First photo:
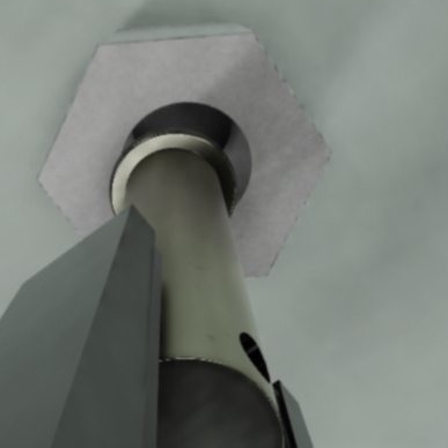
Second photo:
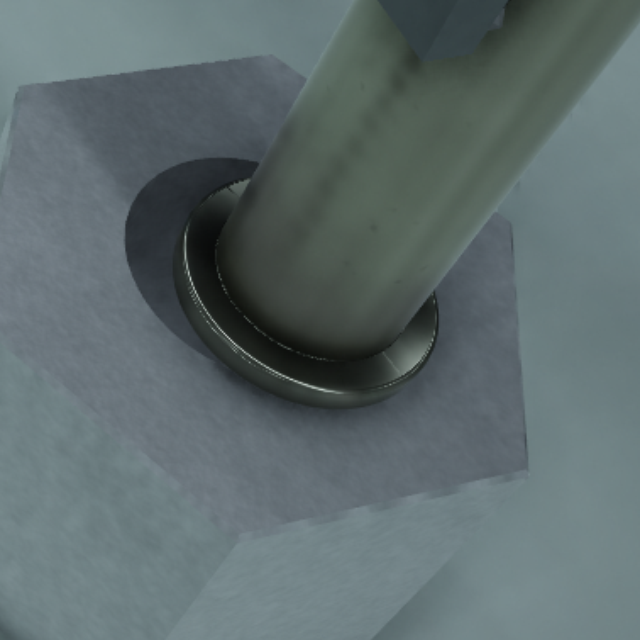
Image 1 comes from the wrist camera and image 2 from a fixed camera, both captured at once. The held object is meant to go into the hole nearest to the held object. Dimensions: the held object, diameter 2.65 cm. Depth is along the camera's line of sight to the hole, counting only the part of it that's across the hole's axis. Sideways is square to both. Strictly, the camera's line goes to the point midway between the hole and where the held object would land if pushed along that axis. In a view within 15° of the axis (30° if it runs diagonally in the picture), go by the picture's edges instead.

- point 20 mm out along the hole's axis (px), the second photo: (332, 138)
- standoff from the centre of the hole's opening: 0.5 mm
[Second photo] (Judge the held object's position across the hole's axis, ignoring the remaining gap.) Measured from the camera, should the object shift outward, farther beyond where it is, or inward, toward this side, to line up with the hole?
Outward
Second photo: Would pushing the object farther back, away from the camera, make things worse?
No
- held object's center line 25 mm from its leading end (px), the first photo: (174, 243)
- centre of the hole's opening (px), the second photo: (257, 263)
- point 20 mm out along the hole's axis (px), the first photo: (190, 203)
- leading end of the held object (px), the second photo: (298, 296)
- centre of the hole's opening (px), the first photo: (186, 166)
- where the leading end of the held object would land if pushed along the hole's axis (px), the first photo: (173, 186)
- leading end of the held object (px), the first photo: (173, 187)
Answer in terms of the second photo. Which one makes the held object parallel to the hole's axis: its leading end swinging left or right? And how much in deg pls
right, 1°
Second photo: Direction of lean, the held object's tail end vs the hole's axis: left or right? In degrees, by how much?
right, 1°
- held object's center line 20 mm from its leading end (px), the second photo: (380, 172)
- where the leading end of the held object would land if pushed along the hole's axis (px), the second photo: (296, 299)
